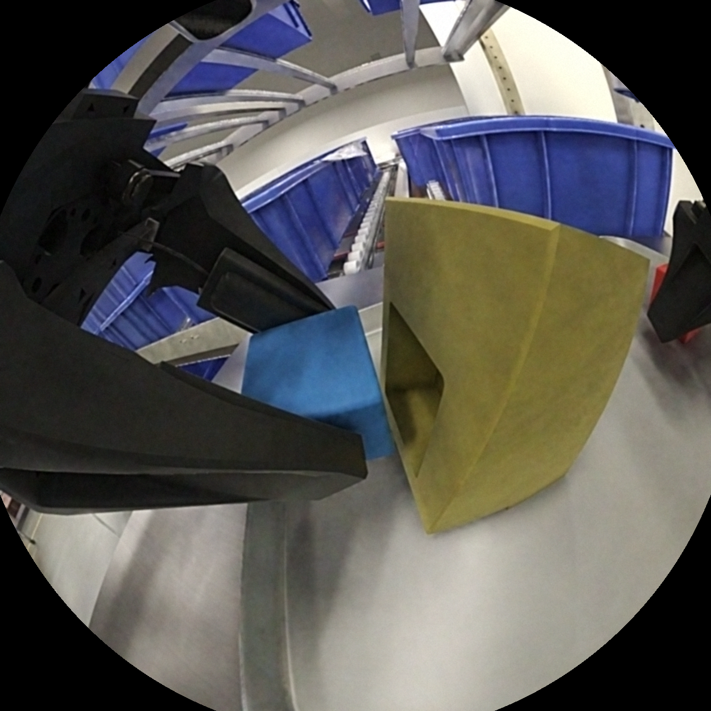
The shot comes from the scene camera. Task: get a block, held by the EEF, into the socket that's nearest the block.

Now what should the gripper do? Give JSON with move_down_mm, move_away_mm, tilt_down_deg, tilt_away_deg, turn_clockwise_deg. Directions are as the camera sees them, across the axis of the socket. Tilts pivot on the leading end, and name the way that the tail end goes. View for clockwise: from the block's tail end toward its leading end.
{"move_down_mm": 3.5, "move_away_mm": -3.1, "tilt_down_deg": -8, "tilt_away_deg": -10, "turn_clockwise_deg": -11}
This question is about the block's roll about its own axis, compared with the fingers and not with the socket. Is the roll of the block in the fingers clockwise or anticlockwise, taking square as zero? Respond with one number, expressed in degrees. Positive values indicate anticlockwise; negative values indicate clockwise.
-1.3
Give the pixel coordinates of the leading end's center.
(377, 380)
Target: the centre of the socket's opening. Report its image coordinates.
(404, 388)
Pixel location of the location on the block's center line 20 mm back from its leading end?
(316, 396)
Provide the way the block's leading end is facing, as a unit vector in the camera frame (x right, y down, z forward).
[0.96, -0.26, -0.04]
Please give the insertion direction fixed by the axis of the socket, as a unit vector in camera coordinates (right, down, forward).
[0.99, -0.11, 0.12]
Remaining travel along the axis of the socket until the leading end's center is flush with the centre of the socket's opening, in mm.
7.6 mm
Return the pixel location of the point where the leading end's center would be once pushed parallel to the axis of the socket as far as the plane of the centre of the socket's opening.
(400, 377)
